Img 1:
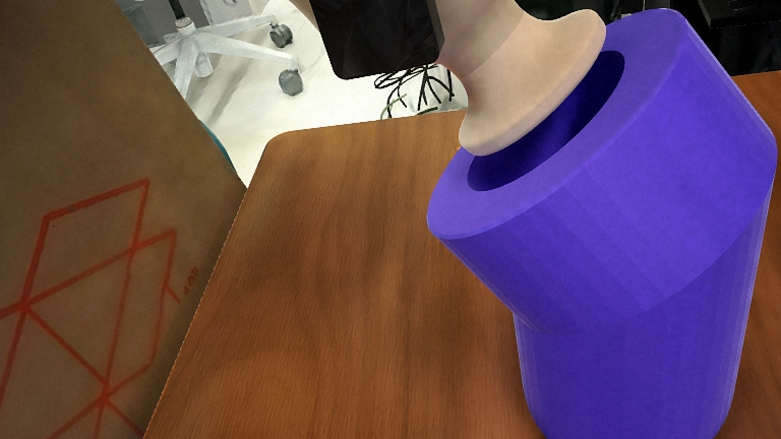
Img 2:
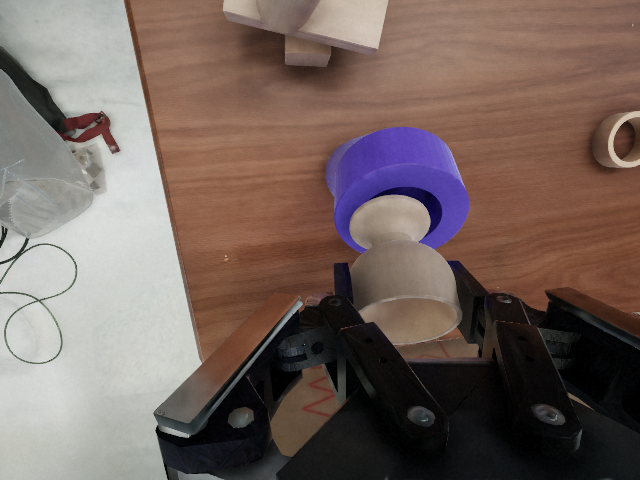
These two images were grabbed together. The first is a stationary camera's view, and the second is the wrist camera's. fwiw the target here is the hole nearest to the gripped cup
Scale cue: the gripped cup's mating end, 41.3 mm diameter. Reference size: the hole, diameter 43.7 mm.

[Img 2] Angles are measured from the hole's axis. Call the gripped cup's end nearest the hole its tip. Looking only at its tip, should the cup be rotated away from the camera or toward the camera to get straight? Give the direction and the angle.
Away from the camera, 3°

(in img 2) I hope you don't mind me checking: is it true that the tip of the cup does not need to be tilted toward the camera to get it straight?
Yes

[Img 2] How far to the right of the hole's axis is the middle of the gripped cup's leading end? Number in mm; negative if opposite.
-6.2

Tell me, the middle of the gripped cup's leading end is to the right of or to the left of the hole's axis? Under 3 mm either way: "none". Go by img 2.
left

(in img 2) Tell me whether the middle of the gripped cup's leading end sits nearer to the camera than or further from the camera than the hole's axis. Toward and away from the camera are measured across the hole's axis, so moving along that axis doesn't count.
nearer

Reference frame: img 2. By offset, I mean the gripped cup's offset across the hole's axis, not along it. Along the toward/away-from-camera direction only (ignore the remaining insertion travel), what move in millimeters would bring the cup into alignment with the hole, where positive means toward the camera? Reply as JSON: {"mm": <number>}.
{"mm": -3.0}
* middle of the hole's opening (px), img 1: (540, 120)
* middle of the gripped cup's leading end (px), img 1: (535, 90)
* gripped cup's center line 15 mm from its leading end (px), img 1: (490, 45)
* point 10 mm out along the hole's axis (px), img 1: (512, 88)
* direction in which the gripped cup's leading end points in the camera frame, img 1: [0.73, 0.63, 0.26]
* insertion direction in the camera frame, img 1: [0.69, 0.67, 0.27]
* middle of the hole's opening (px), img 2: (399, 218)
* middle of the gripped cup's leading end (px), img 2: (388, 222)
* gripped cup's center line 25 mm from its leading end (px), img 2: (394, 260)
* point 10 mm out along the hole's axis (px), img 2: (402, 232)
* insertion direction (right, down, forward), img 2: [0.03, -0.74, 0.67]
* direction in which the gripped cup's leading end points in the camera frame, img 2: [0.01, -0.77, 0.63]
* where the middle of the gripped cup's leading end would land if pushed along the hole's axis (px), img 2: (387, 216)
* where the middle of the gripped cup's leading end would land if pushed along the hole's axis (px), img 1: (547, 104)
